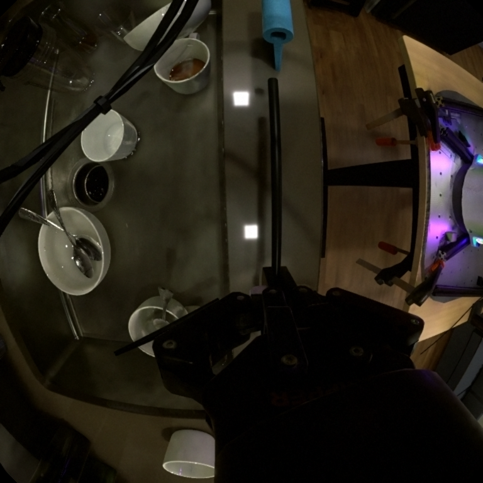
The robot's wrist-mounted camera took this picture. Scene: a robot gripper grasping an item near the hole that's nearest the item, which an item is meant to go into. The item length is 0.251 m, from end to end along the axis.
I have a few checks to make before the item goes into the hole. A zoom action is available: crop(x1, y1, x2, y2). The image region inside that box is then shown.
crop(220, 30, 320, 130)
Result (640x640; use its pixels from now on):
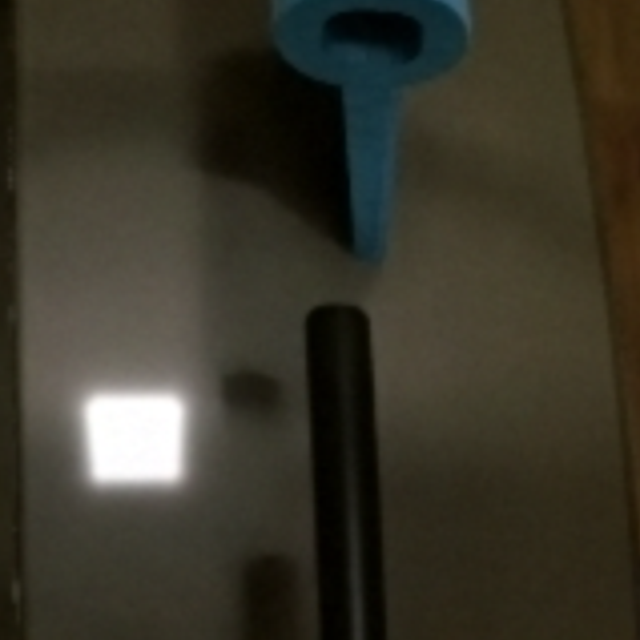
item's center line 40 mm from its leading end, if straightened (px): [340, 616]
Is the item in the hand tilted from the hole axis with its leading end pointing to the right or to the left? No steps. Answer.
left
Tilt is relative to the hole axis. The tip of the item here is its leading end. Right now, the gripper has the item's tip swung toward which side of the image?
Left
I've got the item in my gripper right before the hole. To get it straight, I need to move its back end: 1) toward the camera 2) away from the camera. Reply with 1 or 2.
2
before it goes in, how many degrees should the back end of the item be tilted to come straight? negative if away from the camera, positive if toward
-6°
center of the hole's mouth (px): [372, 38]
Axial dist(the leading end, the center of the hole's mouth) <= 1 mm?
no
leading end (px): [336, 315]
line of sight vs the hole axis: 51°
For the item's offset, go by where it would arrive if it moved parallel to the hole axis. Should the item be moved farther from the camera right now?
No
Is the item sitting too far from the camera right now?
Yes
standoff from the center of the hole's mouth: 33.3 mm
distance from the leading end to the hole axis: 16.0 mm
